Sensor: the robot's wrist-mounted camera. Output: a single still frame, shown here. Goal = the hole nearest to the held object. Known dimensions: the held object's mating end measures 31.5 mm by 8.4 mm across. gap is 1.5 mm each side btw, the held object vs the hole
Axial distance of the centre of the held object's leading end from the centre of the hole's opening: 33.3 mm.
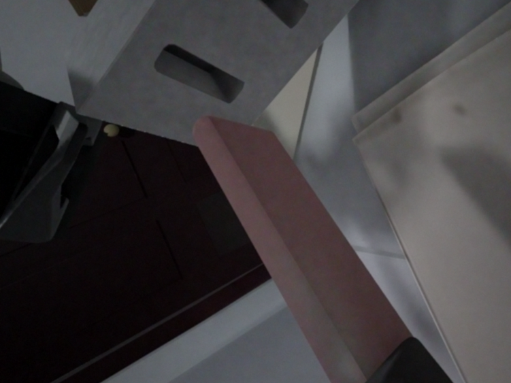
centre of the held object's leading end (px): (232, 127)
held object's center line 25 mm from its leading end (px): (275, 194)
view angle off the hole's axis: 37°
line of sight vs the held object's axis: 58°
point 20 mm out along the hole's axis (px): (223, 110)
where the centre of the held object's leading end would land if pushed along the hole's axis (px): (195, 67)
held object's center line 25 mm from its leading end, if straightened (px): (269, 188)

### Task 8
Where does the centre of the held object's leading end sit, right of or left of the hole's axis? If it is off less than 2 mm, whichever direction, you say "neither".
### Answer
neither

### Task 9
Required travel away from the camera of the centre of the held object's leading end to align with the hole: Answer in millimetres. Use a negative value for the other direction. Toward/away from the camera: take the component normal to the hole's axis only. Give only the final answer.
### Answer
4.9

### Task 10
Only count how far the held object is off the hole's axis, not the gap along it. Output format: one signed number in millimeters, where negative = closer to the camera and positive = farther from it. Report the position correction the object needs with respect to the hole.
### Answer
4.9

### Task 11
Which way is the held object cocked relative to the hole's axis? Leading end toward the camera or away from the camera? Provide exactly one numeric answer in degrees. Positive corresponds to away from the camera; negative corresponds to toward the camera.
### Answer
-12

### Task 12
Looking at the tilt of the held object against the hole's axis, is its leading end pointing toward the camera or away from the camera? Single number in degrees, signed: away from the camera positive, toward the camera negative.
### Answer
-12

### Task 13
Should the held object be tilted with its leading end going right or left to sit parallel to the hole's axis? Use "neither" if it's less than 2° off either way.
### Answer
neither
